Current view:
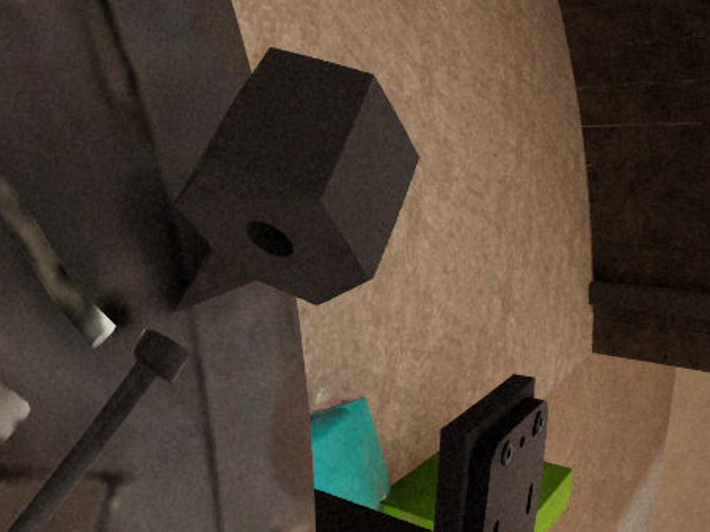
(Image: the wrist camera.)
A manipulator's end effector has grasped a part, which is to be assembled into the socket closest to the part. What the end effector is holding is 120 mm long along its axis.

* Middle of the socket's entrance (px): (269,239)
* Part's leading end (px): (168,340)
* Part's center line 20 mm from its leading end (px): (87,453)
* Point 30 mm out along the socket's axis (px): (179,402)
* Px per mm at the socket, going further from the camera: 3.1
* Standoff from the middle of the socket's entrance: 23 mm
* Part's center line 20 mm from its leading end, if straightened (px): (95,458)
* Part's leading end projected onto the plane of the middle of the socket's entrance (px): (238,217)

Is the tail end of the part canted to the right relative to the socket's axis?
No

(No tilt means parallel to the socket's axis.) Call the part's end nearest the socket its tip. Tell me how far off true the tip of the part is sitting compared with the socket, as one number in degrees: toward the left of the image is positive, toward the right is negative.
-4°

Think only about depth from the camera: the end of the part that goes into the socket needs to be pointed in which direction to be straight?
Away from the camera

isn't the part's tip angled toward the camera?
yes
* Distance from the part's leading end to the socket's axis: 6 mm
